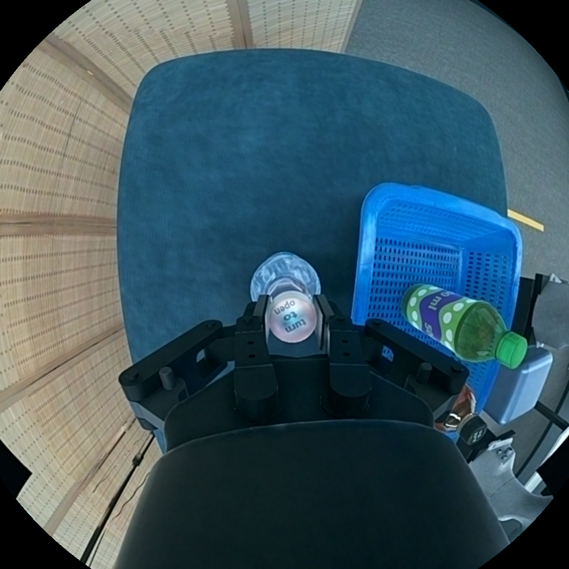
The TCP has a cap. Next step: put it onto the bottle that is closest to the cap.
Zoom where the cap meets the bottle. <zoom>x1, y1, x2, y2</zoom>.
<zoom>230, 250, 330, 350</zoom>
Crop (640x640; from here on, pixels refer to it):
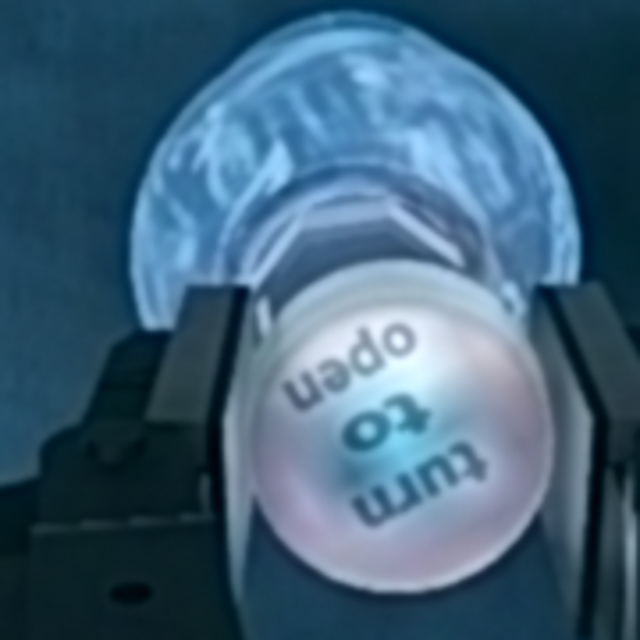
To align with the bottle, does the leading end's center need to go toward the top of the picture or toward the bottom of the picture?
up
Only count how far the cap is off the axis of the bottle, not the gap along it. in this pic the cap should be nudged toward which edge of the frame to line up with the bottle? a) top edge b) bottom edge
a
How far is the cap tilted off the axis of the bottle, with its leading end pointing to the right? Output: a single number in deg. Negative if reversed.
0
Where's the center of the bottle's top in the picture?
(361, 332)
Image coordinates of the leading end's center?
(394, 406)
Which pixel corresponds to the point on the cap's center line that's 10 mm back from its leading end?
(397, 431)
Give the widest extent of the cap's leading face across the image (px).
297 px
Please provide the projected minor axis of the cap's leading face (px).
285 px
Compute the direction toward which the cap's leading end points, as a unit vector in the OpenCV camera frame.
[-0.01, -0.13, 0.99]
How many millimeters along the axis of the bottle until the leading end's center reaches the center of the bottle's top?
Unclear when looking along the axis: about 1 to 18 mm. A look from the side would help.
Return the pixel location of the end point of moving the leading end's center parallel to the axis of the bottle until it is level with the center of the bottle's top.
(392, 393)
